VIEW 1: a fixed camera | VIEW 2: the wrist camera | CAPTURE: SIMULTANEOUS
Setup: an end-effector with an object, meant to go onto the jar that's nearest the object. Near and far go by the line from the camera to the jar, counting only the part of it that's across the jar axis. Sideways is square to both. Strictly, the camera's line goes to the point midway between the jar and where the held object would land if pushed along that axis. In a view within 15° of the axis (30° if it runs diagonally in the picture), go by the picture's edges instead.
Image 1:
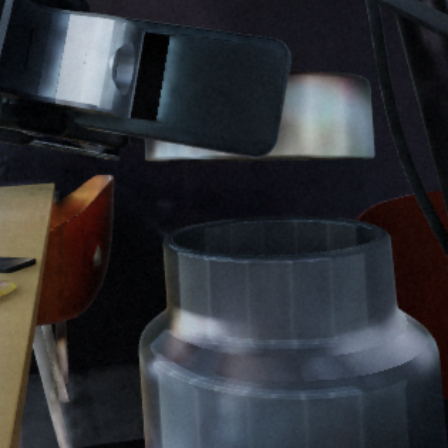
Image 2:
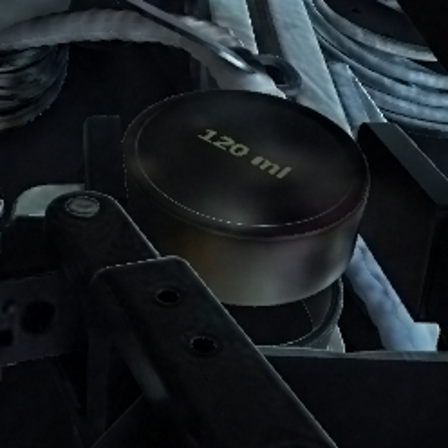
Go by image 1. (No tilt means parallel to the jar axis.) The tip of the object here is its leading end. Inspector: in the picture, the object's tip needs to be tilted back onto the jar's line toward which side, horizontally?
Right
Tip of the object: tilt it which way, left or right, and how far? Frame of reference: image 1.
3° to the right
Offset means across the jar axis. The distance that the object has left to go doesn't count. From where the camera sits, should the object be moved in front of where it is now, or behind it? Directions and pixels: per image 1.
in front
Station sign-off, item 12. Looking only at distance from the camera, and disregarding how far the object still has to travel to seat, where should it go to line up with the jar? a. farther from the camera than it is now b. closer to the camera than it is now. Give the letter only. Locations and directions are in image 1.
b
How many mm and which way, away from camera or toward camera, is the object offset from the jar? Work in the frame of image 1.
4.3 mm away from the camera.
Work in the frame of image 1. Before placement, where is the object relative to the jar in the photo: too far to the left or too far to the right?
It's too far to the left.
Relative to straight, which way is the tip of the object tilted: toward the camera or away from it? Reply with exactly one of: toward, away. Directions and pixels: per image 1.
toward
